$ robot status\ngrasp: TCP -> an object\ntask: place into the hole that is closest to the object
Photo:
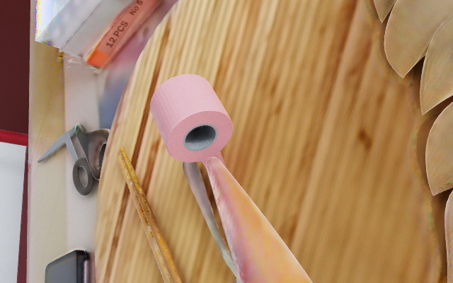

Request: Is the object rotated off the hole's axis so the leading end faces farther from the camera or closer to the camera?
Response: Farther
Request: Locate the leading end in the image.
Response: (210, 159)
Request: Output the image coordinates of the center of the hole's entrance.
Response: (200, 137)
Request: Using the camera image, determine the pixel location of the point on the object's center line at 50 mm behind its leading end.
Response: (254, 245)
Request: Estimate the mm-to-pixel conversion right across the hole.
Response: 2.1
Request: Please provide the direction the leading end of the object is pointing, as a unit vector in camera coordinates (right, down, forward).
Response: [-0.35, -0.62, 0.70]
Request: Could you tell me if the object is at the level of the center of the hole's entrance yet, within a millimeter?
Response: No
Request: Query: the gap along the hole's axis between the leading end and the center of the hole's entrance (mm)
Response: 15.1 mm
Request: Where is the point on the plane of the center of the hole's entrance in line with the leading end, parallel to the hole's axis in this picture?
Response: (199, 137)
